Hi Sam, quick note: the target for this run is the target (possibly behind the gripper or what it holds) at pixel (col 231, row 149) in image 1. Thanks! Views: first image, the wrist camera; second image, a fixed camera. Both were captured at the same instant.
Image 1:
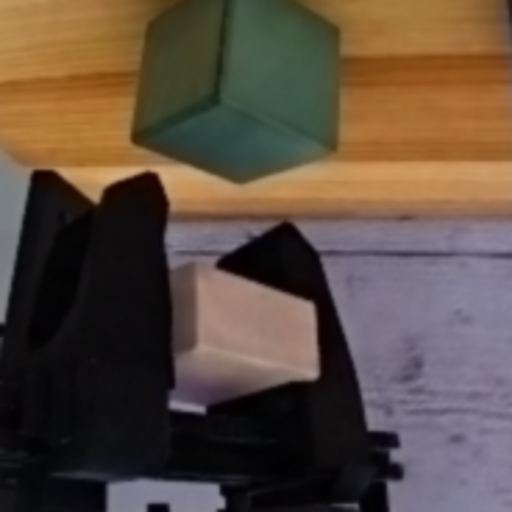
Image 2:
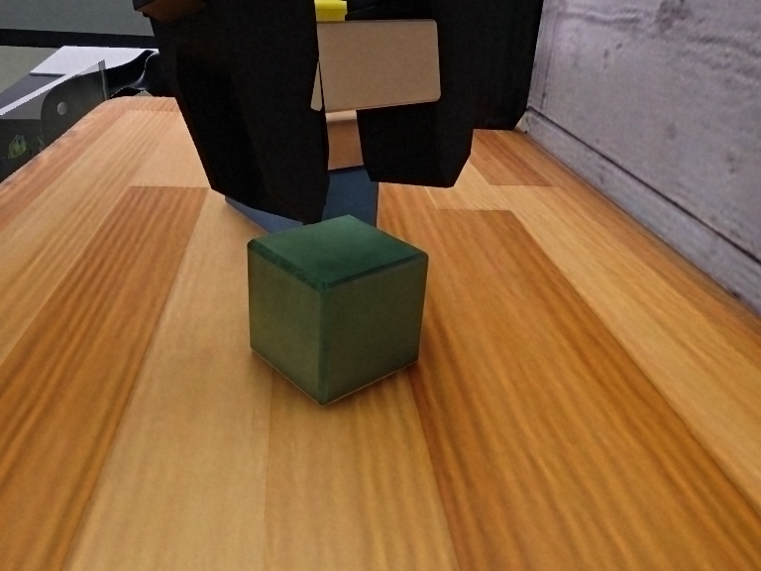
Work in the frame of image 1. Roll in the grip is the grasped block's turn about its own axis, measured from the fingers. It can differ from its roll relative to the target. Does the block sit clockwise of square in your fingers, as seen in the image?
Yes
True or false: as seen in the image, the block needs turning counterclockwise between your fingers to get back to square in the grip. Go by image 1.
True
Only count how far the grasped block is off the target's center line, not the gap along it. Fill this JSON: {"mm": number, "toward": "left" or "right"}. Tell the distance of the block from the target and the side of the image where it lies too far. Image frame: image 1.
{"mm": 3, "toward": "left"}
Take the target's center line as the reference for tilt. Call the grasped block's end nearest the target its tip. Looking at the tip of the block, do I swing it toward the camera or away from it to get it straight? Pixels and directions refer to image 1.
Toward
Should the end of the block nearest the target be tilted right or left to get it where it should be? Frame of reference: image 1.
right
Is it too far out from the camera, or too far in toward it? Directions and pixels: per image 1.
Too far in toward the camera, 1 mm.
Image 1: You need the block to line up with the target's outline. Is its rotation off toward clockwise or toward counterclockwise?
It's off toward clockwise.
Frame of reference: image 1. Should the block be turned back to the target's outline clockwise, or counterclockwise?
counterclockwise
